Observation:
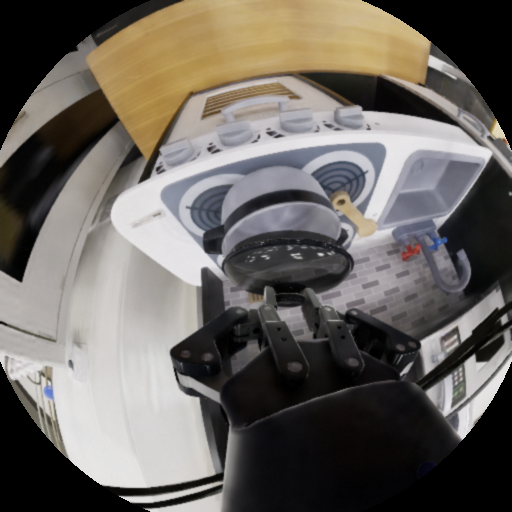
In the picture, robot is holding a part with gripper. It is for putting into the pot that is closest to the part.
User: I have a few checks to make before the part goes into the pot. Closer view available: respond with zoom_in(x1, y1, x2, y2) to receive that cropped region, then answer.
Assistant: zoom_in(160, 140, 370, 350)
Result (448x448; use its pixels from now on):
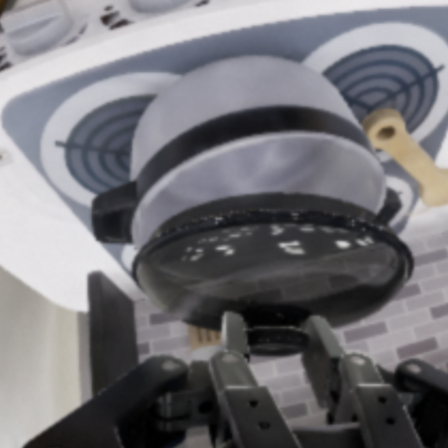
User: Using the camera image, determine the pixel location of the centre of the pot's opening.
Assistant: [264, 226]
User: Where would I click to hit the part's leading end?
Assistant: [272, 262]
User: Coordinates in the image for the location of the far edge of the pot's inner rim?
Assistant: [275, 273]
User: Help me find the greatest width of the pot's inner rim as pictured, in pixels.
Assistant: 247
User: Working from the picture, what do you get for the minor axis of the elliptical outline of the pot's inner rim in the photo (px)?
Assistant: 128
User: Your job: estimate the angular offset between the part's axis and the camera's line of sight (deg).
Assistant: 66
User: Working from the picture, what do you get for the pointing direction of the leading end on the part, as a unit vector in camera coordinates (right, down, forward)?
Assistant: [0.05, -0.90, 0.44]
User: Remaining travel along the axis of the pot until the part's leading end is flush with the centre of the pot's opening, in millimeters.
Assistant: 22 mm
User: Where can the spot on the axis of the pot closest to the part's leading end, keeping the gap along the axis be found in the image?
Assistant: [274, 268]
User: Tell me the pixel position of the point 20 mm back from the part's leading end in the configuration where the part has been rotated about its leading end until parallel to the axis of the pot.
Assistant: [282, 304]
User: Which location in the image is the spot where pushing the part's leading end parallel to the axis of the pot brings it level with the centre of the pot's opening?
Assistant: [262, 220]
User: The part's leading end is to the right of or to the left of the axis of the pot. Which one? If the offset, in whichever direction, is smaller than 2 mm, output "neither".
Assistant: neither
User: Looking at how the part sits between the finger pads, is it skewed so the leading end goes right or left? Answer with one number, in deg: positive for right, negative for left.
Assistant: 0
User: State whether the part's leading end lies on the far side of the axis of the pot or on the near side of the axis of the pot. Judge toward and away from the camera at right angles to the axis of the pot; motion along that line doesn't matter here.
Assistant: Near side
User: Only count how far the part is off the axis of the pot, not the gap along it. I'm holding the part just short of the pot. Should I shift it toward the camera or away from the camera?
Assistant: I should shift it away from the camera.
